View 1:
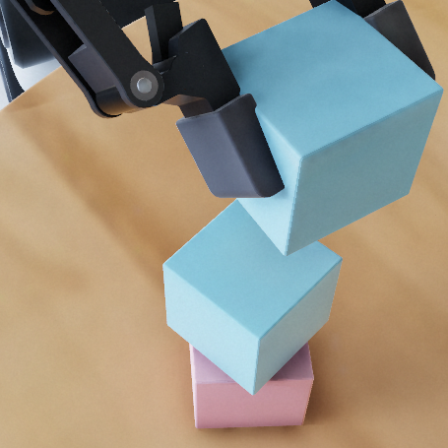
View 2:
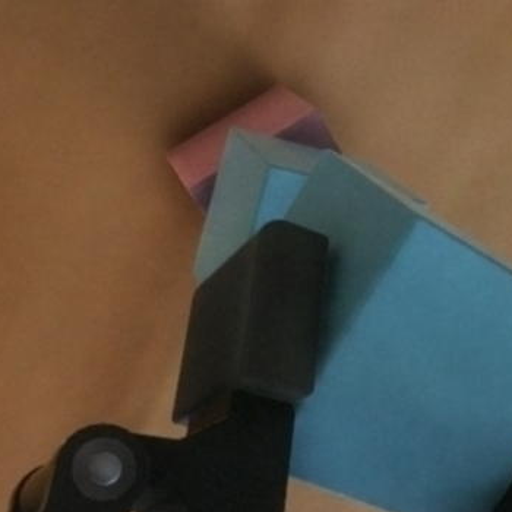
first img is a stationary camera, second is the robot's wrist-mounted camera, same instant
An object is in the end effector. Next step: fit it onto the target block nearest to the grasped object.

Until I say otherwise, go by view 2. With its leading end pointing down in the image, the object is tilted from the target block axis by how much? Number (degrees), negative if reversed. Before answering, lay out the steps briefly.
Leading end at (356, 293)
30 mm back along its center line: (447, 396)
If it were straight, that would be at (450, 398)
The difference has a component of 3.0 px up in the image
At about 8.08 px/mm, that's 3.0 / 8.08 = 0.4 mm
Its back end leans asin(0.4 / 30) = 1° that way, so its leading end points down in the image
Answer: 1

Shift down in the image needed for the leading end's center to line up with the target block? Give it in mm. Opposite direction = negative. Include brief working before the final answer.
Leading end at (356, 293), target block at (328, 267)
Gap along the axis ≈ 29.5 mm
Pushed straight on, it lands at (296, 227)
Its miss has a component of 43.5 px up in the image
Scale that way ≈ 5.52 px/mm
Offset = 43.5 / 5.52 = 7.9 mm
Answer: 7.9

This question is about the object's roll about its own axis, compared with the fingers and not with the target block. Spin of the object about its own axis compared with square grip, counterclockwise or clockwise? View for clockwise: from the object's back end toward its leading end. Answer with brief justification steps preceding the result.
Across its leading end, its midline runs from (299, 383) to (414, 201)
Square in the fingers, that would run from (312, 388) to (402, 194)
So it's rolled about 8° clockwise
Answer: clockwise

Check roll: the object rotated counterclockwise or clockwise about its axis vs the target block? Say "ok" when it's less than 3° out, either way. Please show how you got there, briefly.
Across its leading end, its midline runs from (299, 383) to (414, 201)
Matched to the target block, that would run from (325, 390) to (388, 190)
So it's rolled about 16° clockwise
Answer: clockwise

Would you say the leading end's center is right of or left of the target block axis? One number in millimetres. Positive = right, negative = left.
-5.2

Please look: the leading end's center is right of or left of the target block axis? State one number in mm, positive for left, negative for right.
5.2

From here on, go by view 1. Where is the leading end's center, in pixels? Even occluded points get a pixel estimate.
(303, 176)

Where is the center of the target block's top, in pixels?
(251, 260)

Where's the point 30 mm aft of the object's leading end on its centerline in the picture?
(321, 71)

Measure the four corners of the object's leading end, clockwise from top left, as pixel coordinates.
(202, 159), (319, 103), (410, 194), (284, 258)

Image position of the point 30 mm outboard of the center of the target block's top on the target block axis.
(258, 182)

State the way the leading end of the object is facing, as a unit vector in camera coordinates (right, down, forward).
[0.11, 0.58, 0.81]

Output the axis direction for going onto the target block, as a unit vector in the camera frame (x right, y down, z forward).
[0.13, 0.58, 0.81]

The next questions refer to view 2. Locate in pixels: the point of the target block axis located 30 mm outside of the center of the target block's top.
(393, 339)

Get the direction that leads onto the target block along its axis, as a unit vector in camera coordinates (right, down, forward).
[-0.39, -0.37, 0.84]

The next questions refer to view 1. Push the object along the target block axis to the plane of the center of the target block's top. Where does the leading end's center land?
(291, 254)
